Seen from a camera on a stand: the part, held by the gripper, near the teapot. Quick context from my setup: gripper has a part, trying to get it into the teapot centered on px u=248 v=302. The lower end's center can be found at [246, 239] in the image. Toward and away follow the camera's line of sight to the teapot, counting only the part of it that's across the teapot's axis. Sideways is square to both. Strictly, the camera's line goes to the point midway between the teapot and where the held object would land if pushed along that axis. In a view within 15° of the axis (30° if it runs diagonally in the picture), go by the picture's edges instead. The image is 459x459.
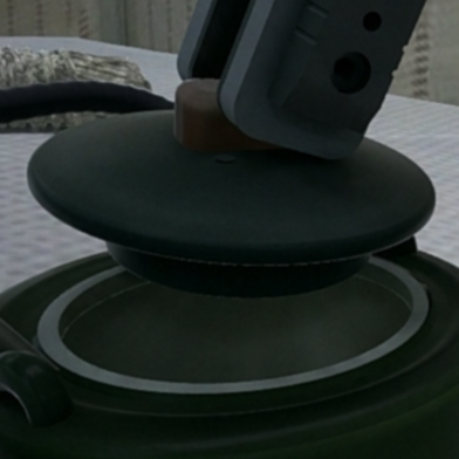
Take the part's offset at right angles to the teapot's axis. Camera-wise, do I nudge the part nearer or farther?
nearer
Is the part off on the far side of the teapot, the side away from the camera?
Yes
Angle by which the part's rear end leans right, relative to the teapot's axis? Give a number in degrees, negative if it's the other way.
+5.0
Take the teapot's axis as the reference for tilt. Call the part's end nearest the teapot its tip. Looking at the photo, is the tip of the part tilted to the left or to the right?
To the left.
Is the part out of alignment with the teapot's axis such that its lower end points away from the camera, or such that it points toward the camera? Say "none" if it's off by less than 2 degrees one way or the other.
away
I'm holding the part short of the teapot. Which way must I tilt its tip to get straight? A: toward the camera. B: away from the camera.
A
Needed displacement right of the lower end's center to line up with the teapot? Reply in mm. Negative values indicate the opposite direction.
0
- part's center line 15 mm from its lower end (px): [251, 157]
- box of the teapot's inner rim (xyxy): [57, 247, 413, 382]
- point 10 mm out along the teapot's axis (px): [245, 245]
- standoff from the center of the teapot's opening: 8 mm
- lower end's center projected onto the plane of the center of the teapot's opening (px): [248, 284]
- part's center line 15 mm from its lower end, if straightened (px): [242, 154]
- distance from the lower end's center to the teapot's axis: 8 mm
